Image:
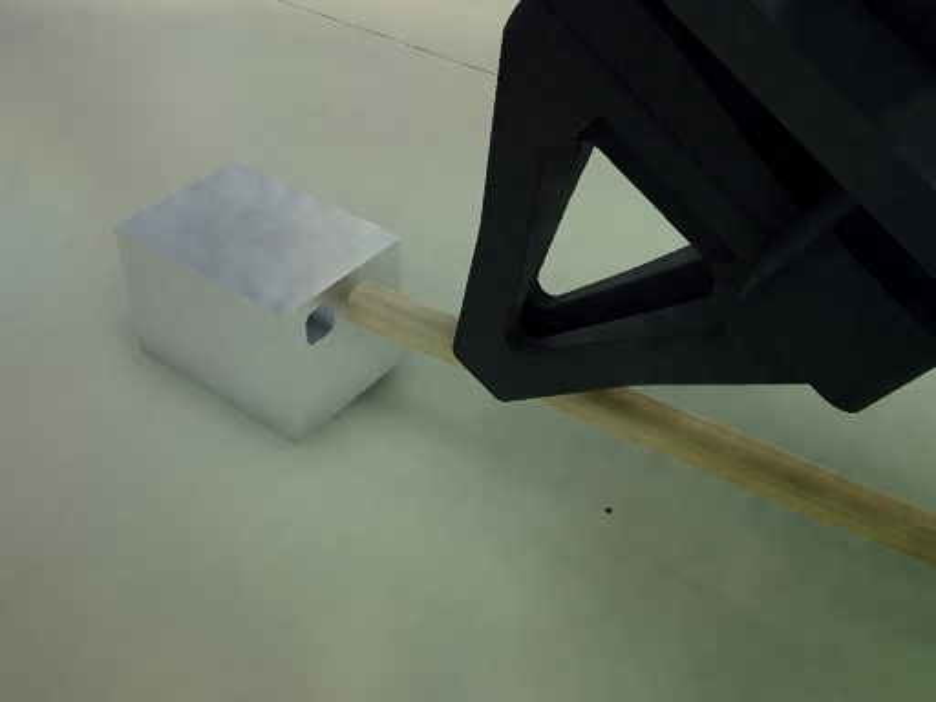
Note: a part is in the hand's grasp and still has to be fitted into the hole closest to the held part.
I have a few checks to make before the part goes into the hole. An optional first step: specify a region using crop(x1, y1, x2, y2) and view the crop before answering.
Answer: crop(280, 200, 500, 420)
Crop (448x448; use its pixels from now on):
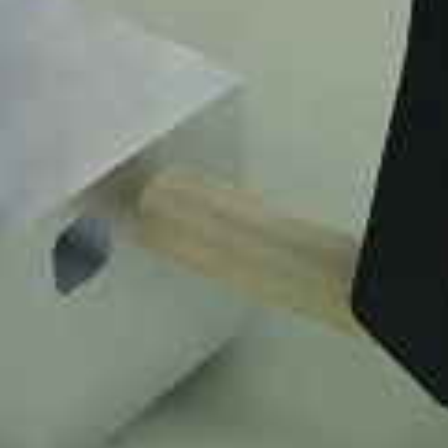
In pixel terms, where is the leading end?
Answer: (155, 204)
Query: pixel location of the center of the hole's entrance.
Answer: (82, 250)
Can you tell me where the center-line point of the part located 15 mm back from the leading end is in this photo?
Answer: (284, 257)
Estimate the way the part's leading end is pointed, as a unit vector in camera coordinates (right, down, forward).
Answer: [-0.87, -0.37, 0.32]
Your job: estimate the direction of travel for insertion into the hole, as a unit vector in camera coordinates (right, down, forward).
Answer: [-0.81, -0.40, 0.43]
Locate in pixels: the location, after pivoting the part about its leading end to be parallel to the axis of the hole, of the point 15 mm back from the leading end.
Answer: (272, 263)
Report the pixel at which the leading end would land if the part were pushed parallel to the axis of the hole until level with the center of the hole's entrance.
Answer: (137, 195)
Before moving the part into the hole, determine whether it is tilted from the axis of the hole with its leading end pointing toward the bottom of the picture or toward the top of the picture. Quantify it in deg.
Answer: 4 degrees down
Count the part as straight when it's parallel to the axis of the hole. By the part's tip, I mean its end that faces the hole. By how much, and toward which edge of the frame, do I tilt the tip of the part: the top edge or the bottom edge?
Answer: 4° toward the top edge
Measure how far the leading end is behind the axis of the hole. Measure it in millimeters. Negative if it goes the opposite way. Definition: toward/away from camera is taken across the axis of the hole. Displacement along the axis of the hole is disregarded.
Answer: 4.2
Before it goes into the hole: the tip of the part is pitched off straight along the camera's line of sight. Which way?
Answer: Toward the lens
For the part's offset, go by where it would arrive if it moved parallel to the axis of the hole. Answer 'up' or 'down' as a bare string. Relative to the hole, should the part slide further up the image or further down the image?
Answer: down
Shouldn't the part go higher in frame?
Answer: No
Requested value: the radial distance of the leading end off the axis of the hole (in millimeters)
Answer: 8.6
